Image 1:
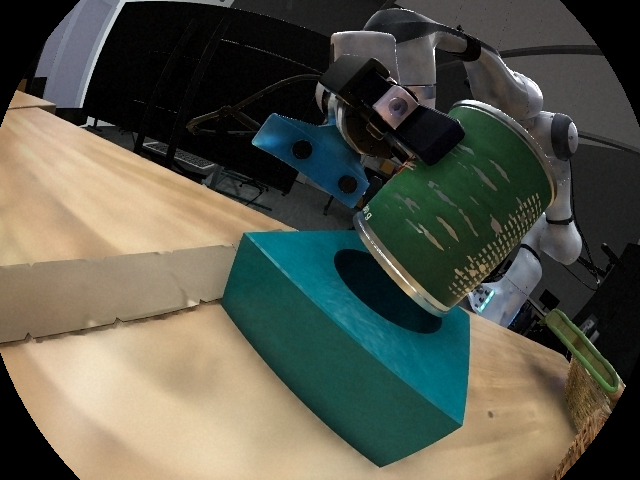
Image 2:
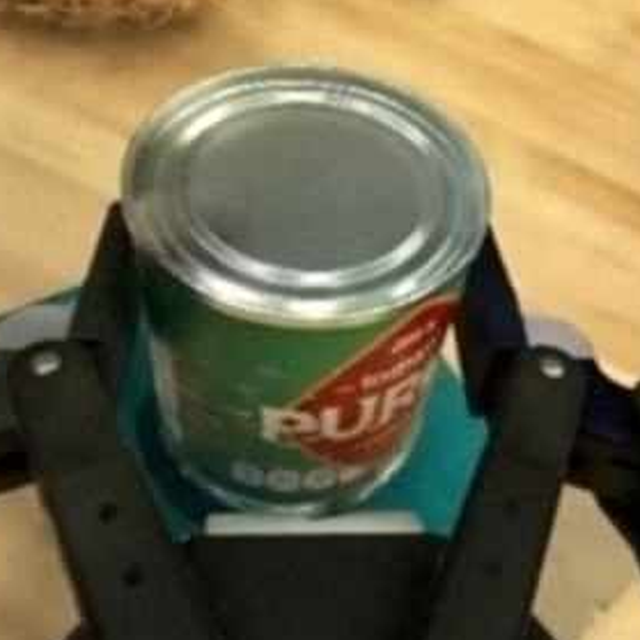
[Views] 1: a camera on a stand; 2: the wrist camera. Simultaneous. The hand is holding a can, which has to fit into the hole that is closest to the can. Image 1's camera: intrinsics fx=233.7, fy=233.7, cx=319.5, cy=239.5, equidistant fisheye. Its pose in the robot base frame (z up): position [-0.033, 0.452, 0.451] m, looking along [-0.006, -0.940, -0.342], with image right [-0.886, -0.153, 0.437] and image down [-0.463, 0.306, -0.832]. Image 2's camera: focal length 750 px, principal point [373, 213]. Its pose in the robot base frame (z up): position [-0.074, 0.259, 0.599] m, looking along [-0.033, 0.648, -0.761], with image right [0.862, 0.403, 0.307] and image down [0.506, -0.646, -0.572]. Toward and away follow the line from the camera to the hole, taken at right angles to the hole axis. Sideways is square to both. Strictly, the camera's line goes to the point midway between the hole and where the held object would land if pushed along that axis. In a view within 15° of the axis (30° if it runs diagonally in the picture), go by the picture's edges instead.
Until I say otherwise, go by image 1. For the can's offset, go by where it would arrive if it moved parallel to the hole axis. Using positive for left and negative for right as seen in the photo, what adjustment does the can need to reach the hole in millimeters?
-2 mm
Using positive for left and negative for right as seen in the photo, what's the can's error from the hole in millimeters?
+2 mm
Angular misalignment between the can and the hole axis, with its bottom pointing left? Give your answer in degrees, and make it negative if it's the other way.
13
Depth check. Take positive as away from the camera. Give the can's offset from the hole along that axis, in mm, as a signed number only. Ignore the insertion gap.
-3
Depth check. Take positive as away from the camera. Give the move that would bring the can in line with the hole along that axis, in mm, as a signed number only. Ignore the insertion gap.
+3
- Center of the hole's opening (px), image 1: [391, 286]
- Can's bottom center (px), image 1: [402, 263]
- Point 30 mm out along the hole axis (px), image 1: [423, 238]
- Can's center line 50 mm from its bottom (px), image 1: [472, 190]
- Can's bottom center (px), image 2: [293, 387]
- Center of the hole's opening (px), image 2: [268, 408]
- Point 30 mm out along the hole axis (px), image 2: [293, 361]
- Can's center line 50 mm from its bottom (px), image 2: [304, 260]
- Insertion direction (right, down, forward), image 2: [-0.31, 0.57, 0.76]
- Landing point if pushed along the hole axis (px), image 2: [281, 408]
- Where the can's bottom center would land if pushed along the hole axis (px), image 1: [387, 285]
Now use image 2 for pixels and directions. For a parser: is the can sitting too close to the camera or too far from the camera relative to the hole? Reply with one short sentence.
It is too far from the camera.
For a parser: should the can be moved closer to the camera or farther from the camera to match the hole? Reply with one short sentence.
It should be moved closer to the camera.
